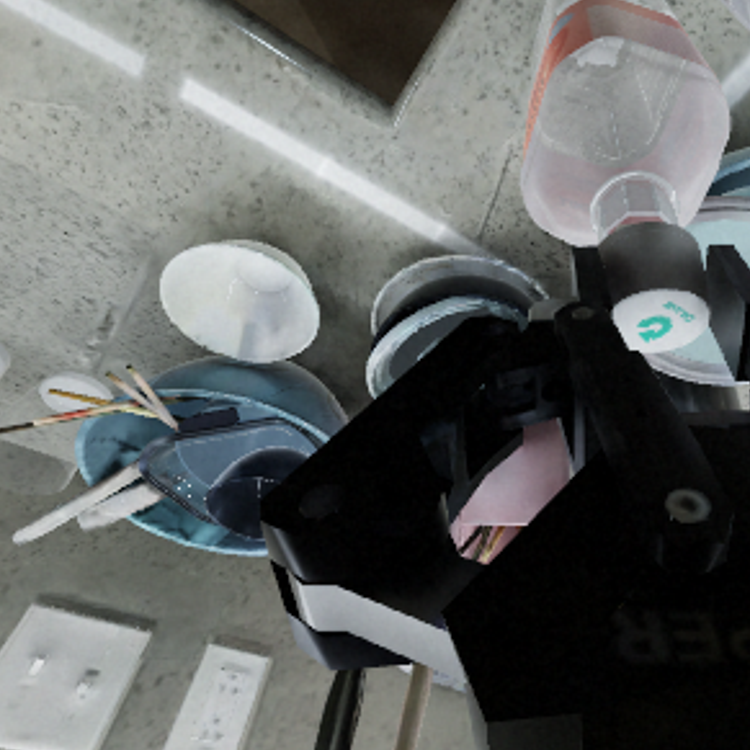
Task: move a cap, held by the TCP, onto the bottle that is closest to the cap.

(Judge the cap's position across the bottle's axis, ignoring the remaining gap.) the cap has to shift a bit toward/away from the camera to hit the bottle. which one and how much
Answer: away, 8.2 mm
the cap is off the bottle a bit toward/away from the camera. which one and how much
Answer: toward, 8.2 mm
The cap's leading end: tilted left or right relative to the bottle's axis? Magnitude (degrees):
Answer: Right, 2°
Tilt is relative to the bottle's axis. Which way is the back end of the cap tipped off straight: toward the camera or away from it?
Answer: The back end is tipped away from the camera.
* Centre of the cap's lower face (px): (645,260)
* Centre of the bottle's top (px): (640,246)
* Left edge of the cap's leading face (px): (590,270)
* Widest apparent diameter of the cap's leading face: 111 px
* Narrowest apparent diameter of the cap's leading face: 74 px
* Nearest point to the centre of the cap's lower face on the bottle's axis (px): (647,282)
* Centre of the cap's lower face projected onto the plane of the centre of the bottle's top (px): (637,225)
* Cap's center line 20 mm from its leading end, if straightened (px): (654,302)
